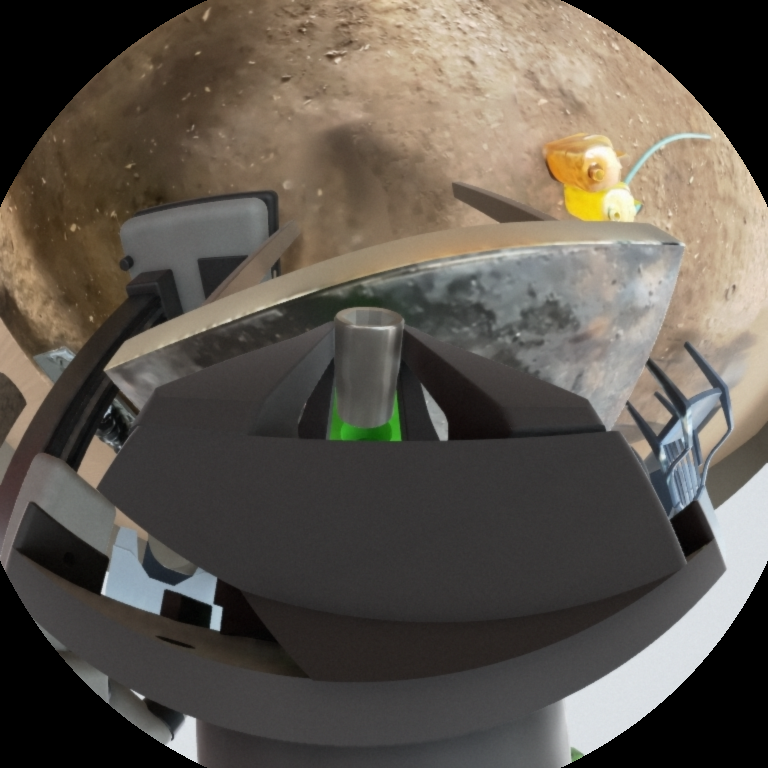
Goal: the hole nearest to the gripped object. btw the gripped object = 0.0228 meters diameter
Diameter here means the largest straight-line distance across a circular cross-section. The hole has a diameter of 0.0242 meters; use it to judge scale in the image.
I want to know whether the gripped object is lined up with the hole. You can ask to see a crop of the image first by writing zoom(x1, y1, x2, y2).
zoom(290, 270, 570, 550)
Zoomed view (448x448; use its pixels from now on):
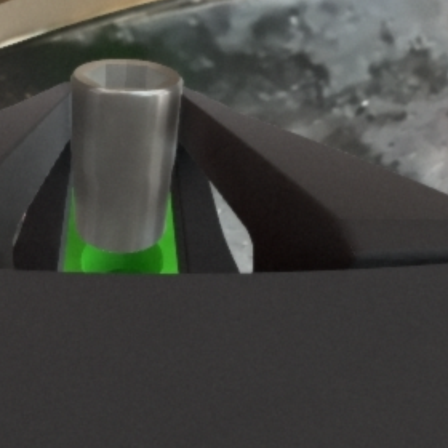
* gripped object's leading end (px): (120, 226)
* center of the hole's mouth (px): (122, 259)
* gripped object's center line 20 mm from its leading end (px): (123, 152)
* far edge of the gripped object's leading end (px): (118, 201)
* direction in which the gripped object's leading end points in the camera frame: [-0.07, 0.86, 0.51]
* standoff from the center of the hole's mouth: 0.0253 m
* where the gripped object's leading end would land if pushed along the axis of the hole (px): (122, 282)
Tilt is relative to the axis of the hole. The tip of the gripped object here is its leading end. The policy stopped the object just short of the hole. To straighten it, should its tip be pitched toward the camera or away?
Its tip should be pitched away from the camera.
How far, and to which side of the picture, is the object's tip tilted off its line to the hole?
3° to the left
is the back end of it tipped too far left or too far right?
right
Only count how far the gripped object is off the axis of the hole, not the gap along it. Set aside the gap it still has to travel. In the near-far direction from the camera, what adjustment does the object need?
Move it farther from the camera.
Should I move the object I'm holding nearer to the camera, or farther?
I should move it farther.
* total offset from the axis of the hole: 0.0081 m
